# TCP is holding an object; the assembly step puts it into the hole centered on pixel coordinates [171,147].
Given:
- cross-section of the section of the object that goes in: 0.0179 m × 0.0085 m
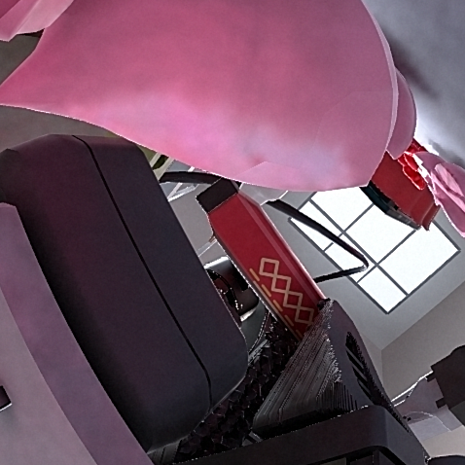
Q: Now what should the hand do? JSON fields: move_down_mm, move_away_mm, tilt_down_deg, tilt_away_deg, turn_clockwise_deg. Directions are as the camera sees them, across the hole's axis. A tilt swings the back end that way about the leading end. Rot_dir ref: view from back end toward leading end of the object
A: {"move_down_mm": 0.0, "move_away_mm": -12.3, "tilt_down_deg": -12, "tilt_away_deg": -7, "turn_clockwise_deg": -10}
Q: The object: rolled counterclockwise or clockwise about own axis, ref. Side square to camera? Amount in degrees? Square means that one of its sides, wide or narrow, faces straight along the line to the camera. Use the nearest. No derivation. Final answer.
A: counterclockwise, 12 degrees
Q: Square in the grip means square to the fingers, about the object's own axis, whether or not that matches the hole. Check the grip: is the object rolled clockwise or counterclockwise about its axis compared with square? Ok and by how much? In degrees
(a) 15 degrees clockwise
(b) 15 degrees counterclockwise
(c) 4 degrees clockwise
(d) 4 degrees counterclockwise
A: a
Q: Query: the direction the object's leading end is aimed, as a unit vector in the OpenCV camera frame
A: [-0.55, -0.79, -0.27]
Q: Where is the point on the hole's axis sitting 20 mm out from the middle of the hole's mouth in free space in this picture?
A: (217, 190)
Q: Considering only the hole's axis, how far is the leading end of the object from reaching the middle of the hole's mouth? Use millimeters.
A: 16.0 mm
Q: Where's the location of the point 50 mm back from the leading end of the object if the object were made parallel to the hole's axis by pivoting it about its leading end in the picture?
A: (318, 283)
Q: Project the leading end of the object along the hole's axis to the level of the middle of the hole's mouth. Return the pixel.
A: (178, 153)
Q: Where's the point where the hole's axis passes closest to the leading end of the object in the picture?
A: (207, 181)
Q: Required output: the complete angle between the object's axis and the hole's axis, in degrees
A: 14 degrees
